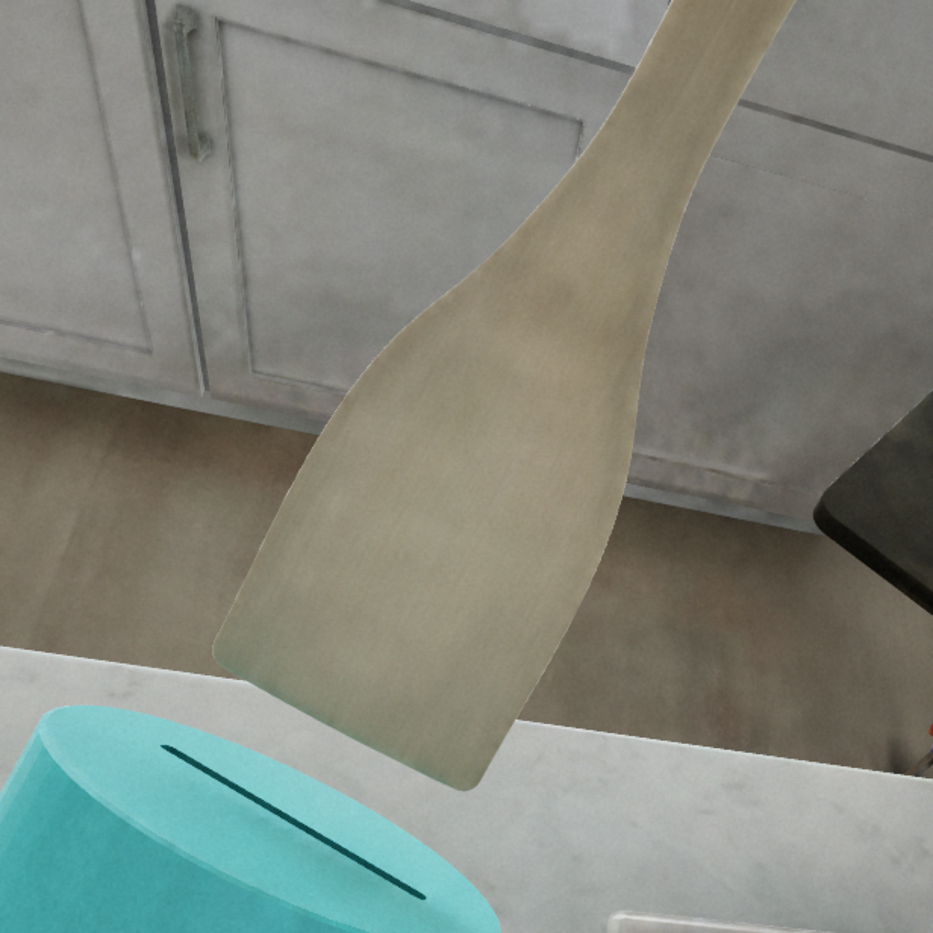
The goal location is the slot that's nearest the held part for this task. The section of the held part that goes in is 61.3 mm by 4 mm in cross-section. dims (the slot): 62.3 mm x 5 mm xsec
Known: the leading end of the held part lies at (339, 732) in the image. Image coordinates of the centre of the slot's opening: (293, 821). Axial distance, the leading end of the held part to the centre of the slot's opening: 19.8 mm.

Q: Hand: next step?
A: Twist the held part 10 deg clockwise, as seen from its back end. Shift the held part 0.7 mm to the right and 4.8 mm toward the viewer. Then push it straight in.
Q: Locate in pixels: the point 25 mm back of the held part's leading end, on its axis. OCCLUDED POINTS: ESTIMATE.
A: (397, 625)
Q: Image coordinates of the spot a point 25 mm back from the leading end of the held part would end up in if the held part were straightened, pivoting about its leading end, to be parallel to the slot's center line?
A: (399, 626)
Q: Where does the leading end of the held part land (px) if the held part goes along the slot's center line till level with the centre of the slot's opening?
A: (293, 814)
